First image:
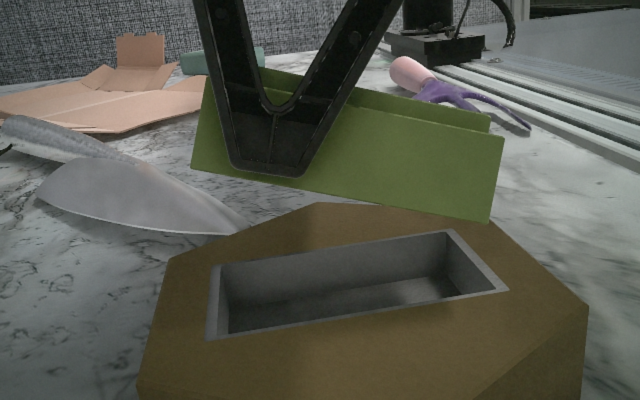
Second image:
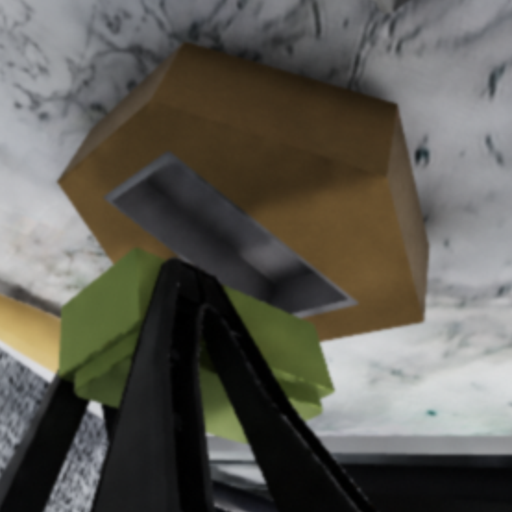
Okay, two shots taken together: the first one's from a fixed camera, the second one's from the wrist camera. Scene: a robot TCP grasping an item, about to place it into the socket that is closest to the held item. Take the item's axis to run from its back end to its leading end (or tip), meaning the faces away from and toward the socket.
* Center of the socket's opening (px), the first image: (346, 276)
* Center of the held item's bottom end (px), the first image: (334, 194)
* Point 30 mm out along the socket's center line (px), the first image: (336, 164)
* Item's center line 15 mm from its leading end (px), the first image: (346, 131)
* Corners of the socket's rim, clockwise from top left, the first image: (220, 266), (445, 231), (497, 289), (216, 336)
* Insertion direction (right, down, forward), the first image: [0.10, 0.93, 0.36]
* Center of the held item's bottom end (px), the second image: (191, 315)
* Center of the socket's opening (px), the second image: (224, 248)
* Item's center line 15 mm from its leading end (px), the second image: (199, 370)
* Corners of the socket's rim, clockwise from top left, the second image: (111, 201), (173, 158), (349, 299), (266, 320)
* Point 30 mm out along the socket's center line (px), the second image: (192, 339)
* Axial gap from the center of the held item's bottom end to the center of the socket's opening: 23 mm
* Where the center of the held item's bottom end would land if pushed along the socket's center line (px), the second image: (216, 247)
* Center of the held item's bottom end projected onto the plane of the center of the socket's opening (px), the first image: (342, 281)
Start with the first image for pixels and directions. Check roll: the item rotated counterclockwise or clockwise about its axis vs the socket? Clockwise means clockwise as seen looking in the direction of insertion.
Clockwise
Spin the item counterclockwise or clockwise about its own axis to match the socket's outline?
Counterclockwise
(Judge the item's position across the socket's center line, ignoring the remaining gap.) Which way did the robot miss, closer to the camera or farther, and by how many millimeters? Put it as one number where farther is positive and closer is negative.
-2 mm
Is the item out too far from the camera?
No
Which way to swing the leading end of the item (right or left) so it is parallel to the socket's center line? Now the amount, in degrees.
16 degrees right
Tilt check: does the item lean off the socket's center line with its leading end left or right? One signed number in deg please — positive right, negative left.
-16
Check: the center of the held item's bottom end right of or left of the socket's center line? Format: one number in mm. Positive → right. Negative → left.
-1
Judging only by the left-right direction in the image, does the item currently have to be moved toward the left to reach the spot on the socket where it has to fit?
No
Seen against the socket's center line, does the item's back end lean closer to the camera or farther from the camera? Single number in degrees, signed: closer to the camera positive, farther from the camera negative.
-20
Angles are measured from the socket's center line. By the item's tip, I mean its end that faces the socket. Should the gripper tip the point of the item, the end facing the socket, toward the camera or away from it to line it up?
Away from it
